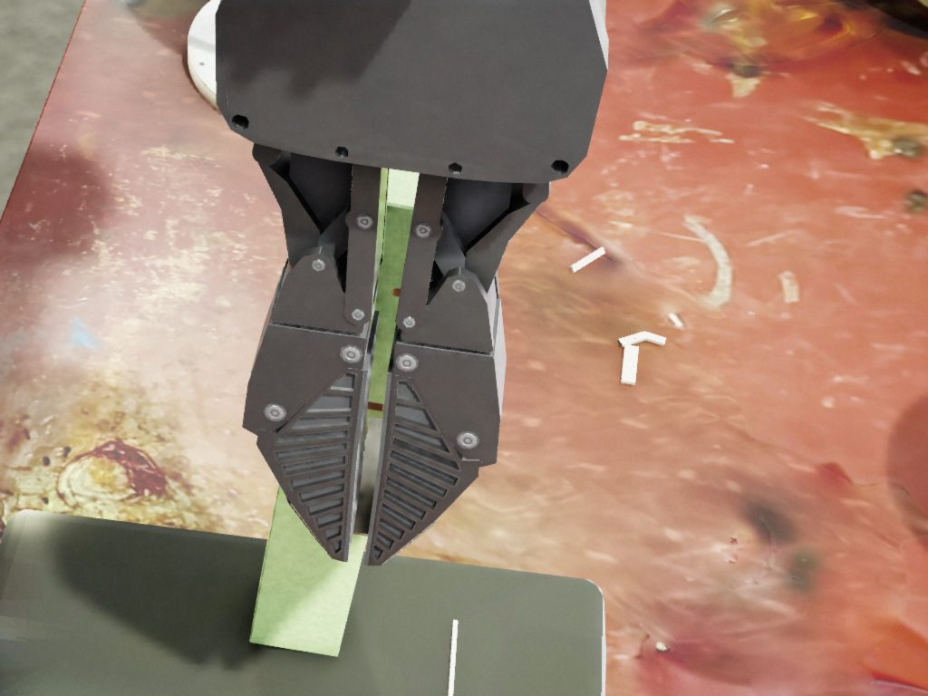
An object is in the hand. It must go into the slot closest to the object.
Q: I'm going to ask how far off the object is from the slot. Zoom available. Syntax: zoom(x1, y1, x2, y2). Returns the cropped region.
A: zoom(310, 380, 460, 530)
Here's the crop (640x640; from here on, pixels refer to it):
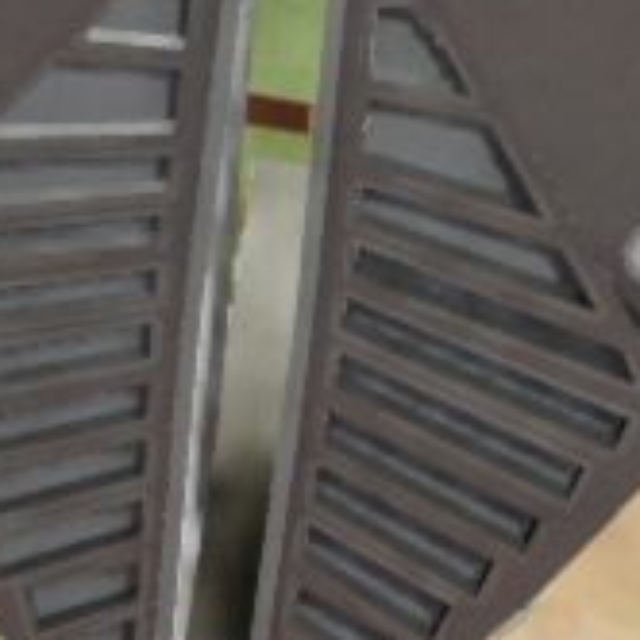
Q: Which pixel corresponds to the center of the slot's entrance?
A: (261,111)
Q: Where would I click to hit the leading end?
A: (294,168)
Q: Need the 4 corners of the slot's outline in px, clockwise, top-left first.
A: (215,88), (313,106), (307,133), (209,115)
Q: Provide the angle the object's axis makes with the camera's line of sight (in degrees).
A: 62°
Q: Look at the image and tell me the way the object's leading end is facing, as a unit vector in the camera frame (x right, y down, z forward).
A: [0.11, -0.85, 0.51]
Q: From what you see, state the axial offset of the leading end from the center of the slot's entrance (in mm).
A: 4.1 mm
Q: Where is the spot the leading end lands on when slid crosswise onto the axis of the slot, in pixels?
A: (255,156)
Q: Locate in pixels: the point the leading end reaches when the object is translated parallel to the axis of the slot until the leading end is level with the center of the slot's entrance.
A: (300,123)
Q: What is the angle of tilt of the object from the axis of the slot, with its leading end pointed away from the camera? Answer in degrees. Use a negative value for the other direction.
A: -16
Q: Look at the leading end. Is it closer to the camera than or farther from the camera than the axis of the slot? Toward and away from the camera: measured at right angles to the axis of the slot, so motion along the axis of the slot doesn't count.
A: Farther
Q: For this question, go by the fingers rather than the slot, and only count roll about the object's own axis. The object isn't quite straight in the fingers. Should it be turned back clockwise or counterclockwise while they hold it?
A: It should be turned back counterclockwise, 6 degrees.
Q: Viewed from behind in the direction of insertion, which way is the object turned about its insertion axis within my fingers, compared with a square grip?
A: Clockwise
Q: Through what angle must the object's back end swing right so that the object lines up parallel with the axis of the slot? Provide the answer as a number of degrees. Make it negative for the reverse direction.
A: 2
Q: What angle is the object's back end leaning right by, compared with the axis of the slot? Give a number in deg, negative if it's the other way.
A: -2
